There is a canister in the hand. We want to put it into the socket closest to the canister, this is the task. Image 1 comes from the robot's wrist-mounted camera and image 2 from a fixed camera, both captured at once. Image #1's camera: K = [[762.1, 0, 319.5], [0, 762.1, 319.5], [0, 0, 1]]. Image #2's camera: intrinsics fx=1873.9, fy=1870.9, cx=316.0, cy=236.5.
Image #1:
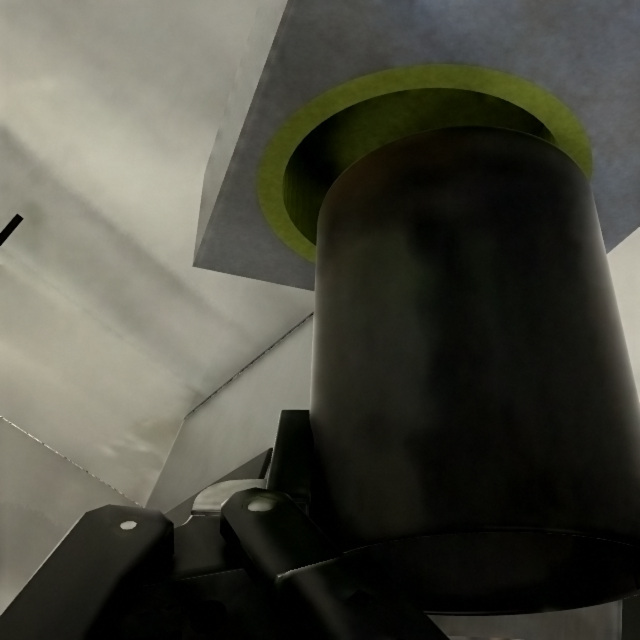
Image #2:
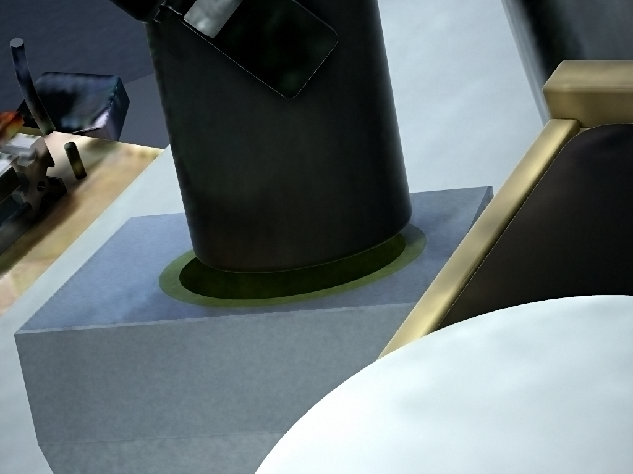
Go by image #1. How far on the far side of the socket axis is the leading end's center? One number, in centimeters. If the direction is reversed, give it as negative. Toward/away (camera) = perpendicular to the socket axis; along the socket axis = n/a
0.60
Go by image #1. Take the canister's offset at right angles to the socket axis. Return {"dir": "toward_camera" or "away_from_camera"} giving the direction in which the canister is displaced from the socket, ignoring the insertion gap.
{"dir": "away_from_camera"}
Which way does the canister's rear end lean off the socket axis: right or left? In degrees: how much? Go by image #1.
right, 0.3°
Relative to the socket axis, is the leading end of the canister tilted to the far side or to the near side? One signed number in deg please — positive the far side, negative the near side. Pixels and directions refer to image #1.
1.4
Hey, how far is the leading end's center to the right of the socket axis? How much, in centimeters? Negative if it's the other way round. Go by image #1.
0.67
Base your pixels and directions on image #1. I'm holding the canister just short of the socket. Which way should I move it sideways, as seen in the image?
Left.
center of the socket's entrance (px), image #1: [420, 194]
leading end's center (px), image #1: [451, 219]
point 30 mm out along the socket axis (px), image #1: [426, 304]
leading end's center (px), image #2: [304, 236]
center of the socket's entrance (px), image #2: [292, 258]
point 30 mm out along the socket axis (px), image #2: [275, 158]
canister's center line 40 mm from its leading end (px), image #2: [278, 104]
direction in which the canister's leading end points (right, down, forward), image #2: [0.18, 0.94, 0.30]
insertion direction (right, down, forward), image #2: [0.16, 0.94, 0.30]
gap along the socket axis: 0.34 cm
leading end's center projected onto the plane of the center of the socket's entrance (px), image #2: [306, 247]
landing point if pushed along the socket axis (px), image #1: [450, 207]
